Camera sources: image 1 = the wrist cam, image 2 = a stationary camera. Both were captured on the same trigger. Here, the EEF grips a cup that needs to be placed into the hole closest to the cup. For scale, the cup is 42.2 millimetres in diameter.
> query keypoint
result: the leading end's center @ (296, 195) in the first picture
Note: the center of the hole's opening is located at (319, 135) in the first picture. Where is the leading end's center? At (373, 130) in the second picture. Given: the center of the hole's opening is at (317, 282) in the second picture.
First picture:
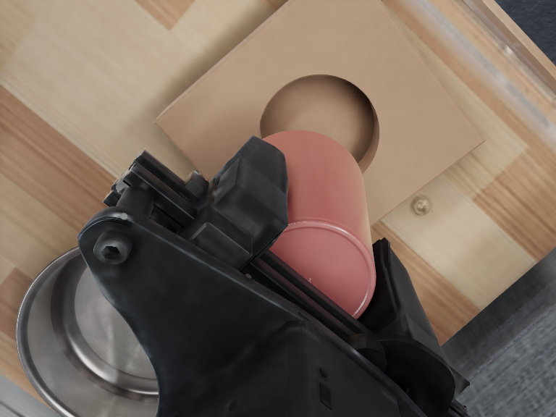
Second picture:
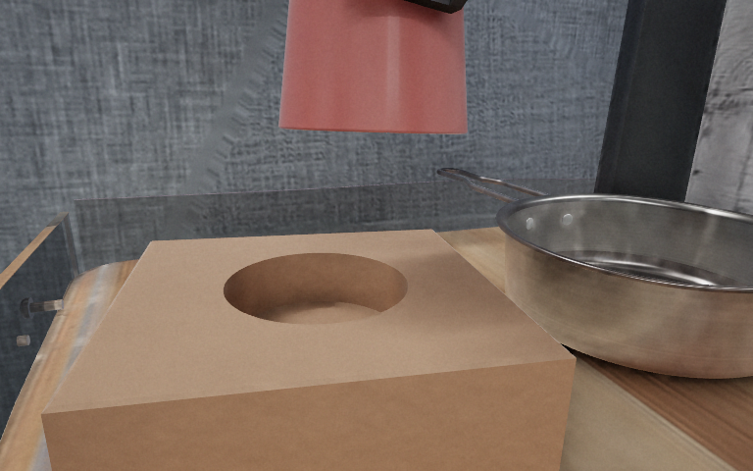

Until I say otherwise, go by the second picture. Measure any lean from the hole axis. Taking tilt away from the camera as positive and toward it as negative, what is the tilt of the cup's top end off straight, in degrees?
+4.9°
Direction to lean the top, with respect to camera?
Toward the camera.
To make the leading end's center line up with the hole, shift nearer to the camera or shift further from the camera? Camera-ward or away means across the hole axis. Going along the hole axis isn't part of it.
Nearer
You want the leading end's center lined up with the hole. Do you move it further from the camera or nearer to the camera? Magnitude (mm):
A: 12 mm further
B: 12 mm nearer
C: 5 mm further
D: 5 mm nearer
D
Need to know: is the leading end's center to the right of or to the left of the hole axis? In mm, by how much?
13 mm right
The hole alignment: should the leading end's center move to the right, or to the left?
Left
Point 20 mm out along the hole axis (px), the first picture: (322, 149)
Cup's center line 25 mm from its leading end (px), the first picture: (301, 230)
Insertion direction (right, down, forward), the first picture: [0.01, -0.34, 0.94]
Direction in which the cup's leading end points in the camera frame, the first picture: [-0.03, -0.41, 0.91]
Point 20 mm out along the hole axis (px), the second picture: (316, 200)
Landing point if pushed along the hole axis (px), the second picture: (370, 275)
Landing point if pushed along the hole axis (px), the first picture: (294, 164)
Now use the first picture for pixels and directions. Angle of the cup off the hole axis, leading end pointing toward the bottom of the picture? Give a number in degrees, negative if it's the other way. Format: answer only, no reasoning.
-4.5
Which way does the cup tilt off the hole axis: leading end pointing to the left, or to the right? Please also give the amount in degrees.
2.0° left
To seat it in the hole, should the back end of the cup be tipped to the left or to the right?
left
